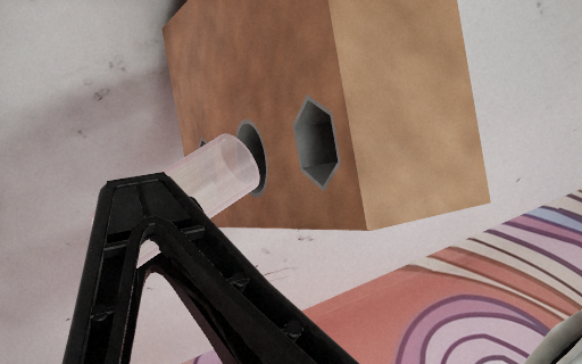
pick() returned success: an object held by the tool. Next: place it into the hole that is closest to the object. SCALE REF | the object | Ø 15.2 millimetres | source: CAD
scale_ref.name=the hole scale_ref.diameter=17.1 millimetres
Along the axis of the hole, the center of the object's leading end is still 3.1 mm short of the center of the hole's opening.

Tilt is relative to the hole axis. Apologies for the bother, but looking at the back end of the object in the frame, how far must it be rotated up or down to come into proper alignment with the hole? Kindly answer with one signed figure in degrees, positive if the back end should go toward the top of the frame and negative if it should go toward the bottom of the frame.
+21°
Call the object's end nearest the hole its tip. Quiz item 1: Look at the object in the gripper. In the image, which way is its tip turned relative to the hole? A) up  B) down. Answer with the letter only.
A
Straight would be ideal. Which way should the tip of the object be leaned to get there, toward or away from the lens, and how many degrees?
Toward the lens, 8°
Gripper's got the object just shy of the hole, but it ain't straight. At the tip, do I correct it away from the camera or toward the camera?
Toward
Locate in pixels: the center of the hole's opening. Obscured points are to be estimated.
(250, 158)
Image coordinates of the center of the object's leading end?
(238, 161)
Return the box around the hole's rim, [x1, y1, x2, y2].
[236, 123, 265, 193]
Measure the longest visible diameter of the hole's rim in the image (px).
71 px
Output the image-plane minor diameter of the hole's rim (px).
27 px
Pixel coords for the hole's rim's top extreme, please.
(245, 123)
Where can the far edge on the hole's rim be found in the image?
(237, 160)
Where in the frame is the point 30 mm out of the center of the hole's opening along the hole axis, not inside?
(127, 178)
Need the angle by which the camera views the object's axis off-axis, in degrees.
62°
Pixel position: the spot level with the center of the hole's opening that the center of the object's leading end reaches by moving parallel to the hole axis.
(250, 159)
